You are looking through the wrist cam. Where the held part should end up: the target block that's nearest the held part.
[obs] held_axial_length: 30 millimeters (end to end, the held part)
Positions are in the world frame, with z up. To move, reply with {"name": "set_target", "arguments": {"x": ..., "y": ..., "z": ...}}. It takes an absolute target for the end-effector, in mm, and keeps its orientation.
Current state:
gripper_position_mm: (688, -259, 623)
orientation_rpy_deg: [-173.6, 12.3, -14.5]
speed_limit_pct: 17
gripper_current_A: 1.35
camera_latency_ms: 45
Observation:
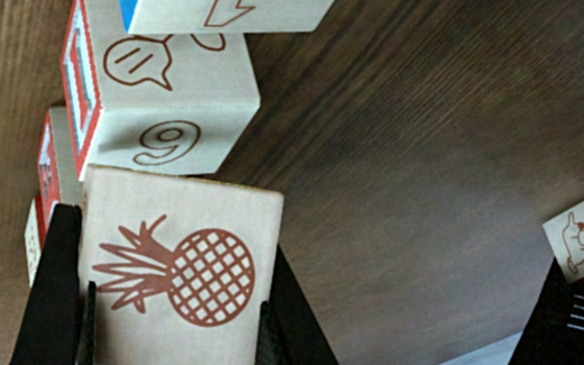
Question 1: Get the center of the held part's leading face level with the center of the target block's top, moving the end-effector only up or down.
{"name": "set_target", "arguments": {"x": 688, "y": -259, "z": 611}}
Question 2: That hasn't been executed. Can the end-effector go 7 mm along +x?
{"name": "set_target", "arguments": {"x": 695, "y": -259, "z": 623}}
